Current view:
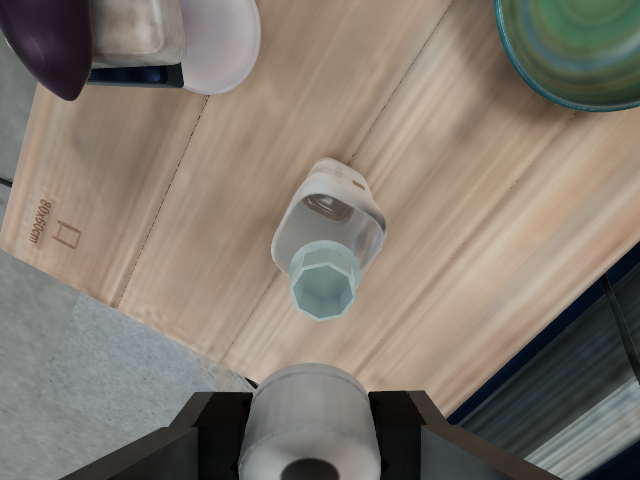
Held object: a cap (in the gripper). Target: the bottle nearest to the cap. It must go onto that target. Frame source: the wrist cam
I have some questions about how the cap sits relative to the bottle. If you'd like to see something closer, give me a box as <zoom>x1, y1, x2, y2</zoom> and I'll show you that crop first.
<zoom>100, 170, 410, 480</zoom>
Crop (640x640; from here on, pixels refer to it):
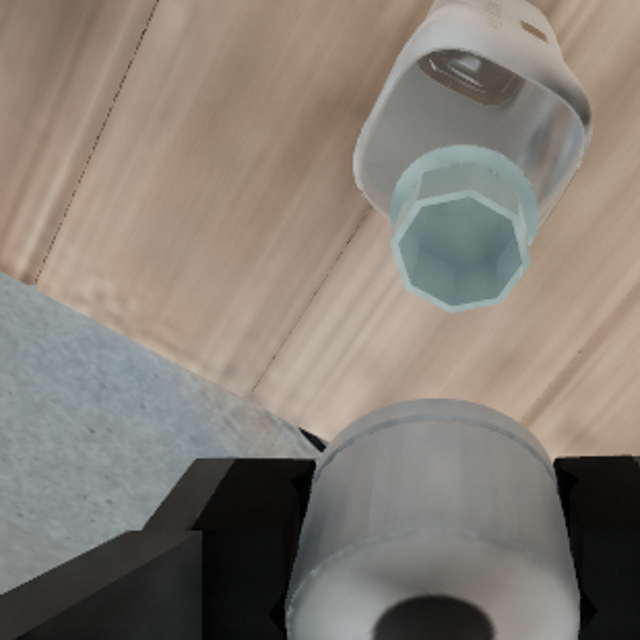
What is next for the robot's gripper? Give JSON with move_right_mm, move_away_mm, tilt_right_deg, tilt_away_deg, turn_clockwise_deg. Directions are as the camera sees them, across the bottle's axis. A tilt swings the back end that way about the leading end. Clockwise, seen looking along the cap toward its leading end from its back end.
{"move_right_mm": 0.4, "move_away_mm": -11.9, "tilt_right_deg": -4, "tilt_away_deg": -1, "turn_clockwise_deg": 0}
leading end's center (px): (435, 491)
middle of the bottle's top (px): (460, 254)
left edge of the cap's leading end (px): (312, 486)
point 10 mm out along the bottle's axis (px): (457, 283)
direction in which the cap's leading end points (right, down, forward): [-0.02, -0.35, 0.94]
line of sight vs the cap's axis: 50 degrees
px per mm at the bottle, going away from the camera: 4.8
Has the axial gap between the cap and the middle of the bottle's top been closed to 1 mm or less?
no
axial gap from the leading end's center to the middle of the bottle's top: 41.1 mm
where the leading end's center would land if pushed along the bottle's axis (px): (453, 308)
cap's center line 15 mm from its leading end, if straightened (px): (423, 610)
